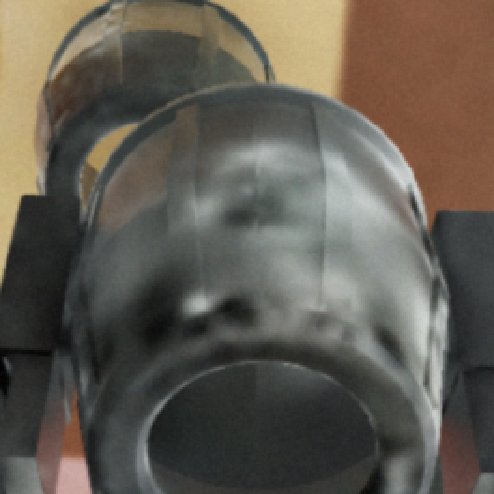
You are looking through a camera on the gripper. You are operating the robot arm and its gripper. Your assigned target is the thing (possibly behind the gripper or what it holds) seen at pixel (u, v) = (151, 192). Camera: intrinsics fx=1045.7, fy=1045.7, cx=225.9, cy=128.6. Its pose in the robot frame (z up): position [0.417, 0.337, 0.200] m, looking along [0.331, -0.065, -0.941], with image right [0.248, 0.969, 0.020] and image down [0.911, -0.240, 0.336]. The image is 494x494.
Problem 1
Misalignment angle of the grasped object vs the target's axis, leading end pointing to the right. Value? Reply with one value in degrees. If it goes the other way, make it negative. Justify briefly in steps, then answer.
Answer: Leading end at (254, 239)
30 mm back along its center line: (258, 369)
If it were straight, that would be at (267, 357)
The difference has a component of 7.9 px to the left
At about 8.96 px/mm, that's 7.9 / 8.96 = 0.9 mm
Its rear end leans asin(0.9 / 30) = 2° that way, so its leading end points to the right
Answer: 2
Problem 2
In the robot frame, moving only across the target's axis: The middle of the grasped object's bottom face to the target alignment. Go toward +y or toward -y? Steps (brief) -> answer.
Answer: Move to the right ≈ -15.5 mm, along [0.27, 0.96, 0.00]
Move further from the camera ≈ 3.2 mm, along [0.96, -0.27, 0.00]
y: -15.5 × 0.96 + 3.2 × -0.27 = -15.7 mm
Answer: -y
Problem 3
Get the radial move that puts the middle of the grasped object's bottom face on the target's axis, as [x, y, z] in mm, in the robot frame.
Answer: [-1.0, -15.7, 0.0]
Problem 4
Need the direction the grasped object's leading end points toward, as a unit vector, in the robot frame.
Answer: [-0.04, 0.04, -1.00]
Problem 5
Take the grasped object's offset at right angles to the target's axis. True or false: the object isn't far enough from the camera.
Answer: True
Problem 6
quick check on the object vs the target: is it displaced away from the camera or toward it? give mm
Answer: toward the camera, 3.2 mm
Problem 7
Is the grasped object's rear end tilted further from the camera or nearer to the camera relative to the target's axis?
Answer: Further
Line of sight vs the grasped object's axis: 29 deg
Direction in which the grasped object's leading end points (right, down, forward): [0.01, -0.38, 0.92]
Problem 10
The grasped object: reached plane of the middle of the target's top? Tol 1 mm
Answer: No
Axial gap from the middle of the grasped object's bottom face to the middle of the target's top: 23.6 mm
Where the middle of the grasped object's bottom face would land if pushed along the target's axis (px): (248, 174)
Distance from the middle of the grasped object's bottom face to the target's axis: 15.8 mm
